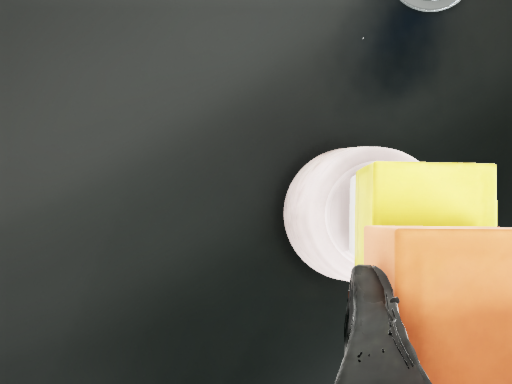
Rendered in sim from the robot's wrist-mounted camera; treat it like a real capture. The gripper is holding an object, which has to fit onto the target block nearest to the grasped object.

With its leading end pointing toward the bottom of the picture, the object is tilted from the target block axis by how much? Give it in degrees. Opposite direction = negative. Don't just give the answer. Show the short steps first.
Leading end at [427, 290]
30 mm back along its center line: [472, 311]
If it were straight, that would be at [470, 313]
The difference has a component of 1.9 px toward the top of the picture
At about 4.76 px/mm, that's 1.9 / 4.76 = 0.4 mm
Its rear end leans asin(0.4 / 30) = 1° that way, so its leading end points toward the bottom of the picture
So: 1
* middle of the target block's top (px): [434, 223]
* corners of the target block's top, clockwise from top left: [372, 160], [499, 162], [498, 288], [371, 284]
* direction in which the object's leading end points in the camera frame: [0.04, 0.05, 1.00]
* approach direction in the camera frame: [0.05, 0.04, 1.00]
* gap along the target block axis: 3.2 mm
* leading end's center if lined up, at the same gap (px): [438, 223]
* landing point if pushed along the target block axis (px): [424, 288]
